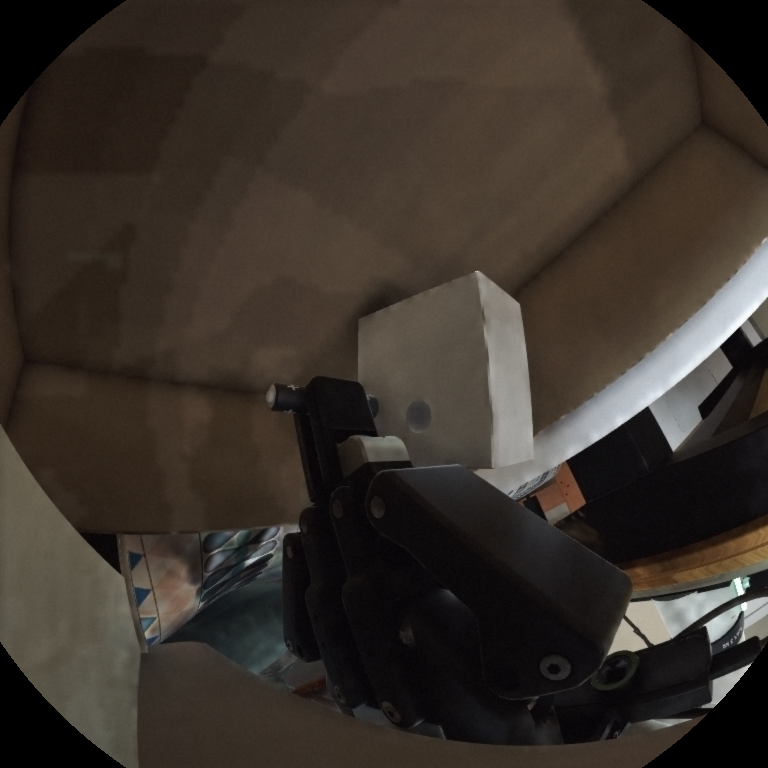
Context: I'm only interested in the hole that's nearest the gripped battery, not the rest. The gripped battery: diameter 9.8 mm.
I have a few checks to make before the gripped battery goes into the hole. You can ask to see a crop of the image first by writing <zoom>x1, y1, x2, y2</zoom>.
<zoom>340, 360, 450, 470</zoom>
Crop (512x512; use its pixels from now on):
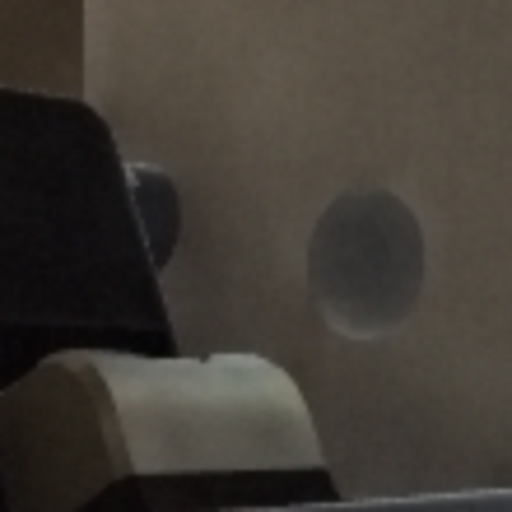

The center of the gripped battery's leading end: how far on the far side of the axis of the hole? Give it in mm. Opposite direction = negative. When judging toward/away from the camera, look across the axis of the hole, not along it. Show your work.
Leading end at [151, 223], hole at [363, 262]
Gap along the axis ≈ 13.2 mm
Pushed straight in, it lands at [257, 232]
Its miss has a component of 107.9 px farther from the camera
Scale that way ≈ 8.32 px/mm
Offset = 107.9 / 8.32 = 13.0 mm
Answer: 13.0

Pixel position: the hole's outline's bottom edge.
[357, 339]

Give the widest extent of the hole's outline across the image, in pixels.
154 px

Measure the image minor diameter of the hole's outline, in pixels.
117 px

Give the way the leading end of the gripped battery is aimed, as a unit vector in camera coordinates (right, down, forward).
[0.77, 0.13, 0.62]
